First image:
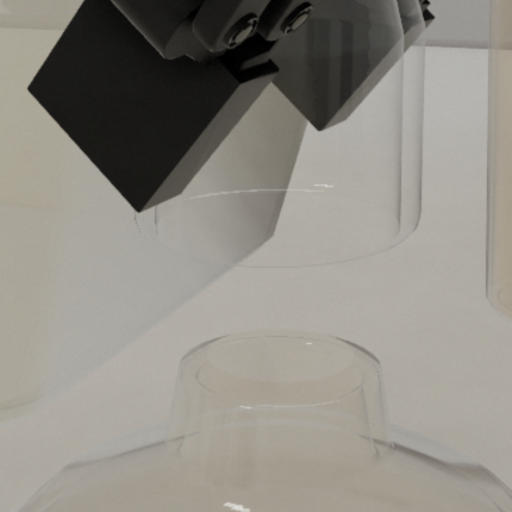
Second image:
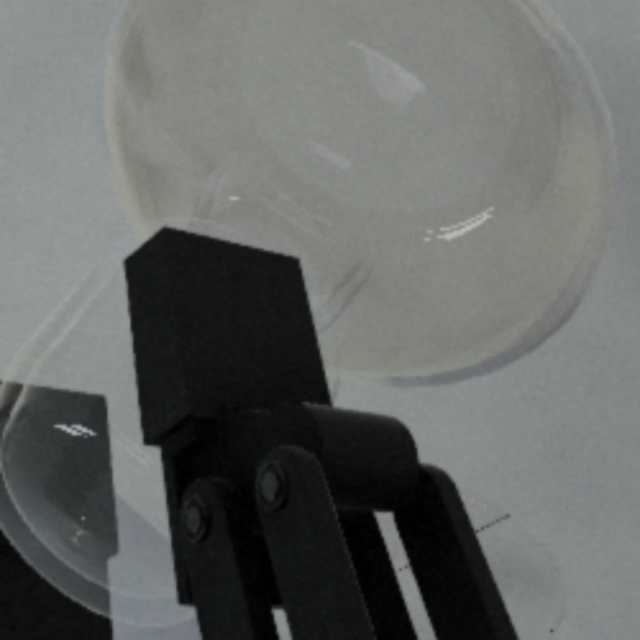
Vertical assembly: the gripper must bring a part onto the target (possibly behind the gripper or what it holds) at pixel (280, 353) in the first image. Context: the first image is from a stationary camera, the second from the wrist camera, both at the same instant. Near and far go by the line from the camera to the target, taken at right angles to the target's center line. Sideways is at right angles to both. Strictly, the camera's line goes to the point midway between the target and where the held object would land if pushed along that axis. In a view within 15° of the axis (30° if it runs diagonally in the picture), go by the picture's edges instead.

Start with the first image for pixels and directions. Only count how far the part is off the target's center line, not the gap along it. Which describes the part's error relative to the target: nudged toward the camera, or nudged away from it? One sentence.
It's nudged away from the camera.
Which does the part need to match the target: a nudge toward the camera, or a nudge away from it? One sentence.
It needs a nudge toward the camera.
